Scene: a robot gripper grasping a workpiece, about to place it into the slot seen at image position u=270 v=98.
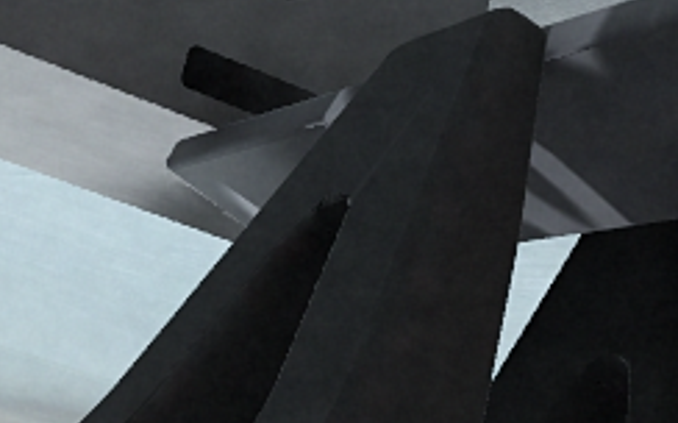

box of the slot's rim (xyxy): [178, 42, 357, 151]
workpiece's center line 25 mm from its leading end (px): [385, 176]
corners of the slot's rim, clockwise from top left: [190, 42], [357, 110], [347, 151], [178, 84]
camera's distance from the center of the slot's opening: 17.9 cm
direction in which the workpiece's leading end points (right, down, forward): [-0.46, 0.08, 0.88]
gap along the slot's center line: 5.5 mm
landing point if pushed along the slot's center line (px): [222, 212]
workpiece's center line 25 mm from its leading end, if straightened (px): [387, 180]
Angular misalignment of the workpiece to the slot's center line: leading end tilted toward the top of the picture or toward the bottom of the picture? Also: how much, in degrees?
1° down
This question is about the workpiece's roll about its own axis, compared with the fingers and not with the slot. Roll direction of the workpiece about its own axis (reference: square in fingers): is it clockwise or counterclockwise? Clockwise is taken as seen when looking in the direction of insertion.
clockwise
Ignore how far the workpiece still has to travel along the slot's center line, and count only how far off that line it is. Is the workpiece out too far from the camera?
No
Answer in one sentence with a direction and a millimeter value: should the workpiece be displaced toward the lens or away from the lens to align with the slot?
It should be displaced 8.0 mm away from the lens.
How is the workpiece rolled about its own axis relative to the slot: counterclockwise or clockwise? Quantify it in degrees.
16° clockwise
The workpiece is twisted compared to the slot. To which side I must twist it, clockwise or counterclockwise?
Counterclockwise
